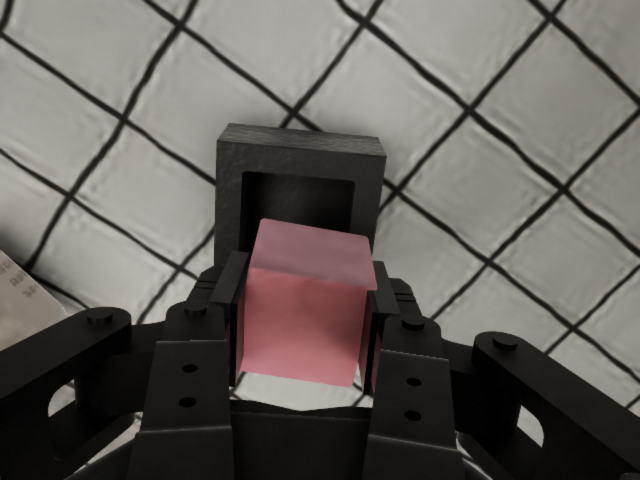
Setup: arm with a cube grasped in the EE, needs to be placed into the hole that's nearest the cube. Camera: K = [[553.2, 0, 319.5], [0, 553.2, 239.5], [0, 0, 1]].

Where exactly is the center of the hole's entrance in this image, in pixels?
[294, 227]

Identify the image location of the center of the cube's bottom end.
[306, 272]

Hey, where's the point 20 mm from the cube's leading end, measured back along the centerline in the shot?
[304, 306]

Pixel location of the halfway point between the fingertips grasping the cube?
[305, 295]

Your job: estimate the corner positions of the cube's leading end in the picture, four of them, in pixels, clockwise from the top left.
[261, 216], [368, 235], [346, 323], [246, 306]

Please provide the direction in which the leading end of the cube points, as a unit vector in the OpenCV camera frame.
[0.00, -0.42, 0.91]

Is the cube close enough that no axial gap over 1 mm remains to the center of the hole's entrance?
No

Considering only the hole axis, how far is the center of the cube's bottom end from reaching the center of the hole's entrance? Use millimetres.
13.3 mm

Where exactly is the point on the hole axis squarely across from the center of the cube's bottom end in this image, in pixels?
[293, 243]

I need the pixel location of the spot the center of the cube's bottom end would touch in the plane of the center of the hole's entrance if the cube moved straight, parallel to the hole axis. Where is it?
[306, 254]

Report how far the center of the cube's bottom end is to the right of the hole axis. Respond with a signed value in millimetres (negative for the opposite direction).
+4.5

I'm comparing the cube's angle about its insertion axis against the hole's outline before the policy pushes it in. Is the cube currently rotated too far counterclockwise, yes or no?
No.

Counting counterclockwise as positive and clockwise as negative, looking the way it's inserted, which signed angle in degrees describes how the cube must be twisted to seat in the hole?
5°

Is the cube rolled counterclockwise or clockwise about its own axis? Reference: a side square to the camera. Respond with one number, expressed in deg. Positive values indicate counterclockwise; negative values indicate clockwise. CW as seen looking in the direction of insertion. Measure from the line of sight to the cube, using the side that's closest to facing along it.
-8

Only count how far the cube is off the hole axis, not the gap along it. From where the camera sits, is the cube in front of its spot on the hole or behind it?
behind

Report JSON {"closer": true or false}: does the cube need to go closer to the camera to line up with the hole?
{"closer": true}

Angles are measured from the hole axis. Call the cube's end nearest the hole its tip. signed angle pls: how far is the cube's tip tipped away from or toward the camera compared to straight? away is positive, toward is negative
-2°

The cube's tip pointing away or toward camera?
toward
